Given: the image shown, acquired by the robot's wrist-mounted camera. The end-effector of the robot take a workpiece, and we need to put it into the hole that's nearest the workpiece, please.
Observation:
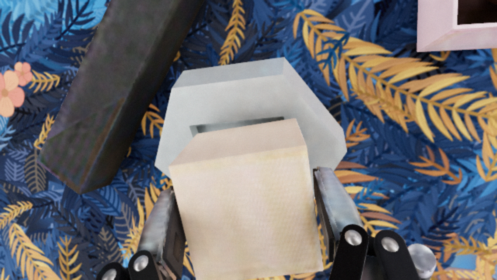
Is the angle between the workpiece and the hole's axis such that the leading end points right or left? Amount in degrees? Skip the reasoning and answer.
0°
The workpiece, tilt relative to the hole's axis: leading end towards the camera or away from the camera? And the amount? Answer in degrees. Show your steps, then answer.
Leading end at [253, 173]
50 mm back along its center line: [249, 211]
If it were straight, that would be at [242, 242]
The difference has a component of 25.0 px towards the camera
At about 1.36 px/mm, that's 25.0 / 1.36 = 18.4 mm
Its back end leans asin(18.4 / 50) = 22° that way, so its leading end points away from the camera
Answer: 22° away
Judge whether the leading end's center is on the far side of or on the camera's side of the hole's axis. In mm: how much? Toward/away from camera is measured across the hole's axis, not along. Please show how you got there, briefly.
Leading end at [253, 173], hole at [244, 159]
Gap along the axis ≈ 20.1 mm
Pushed straight in, it lands at [257, 152]
Its miss has a component of 8.8 px towards the camera
Scale that way ≈ 1.16 px/mm
Offset = 8.8 / 1.16 = 7.6 mm
Answer: 7.6 mm to the camera's side
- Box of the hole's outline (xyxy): [188, 116, 295, 194]
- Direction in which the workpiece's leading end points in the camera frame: [0.06, -0.26, 0.96]
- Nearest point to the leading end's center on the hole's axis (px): [240, 180]
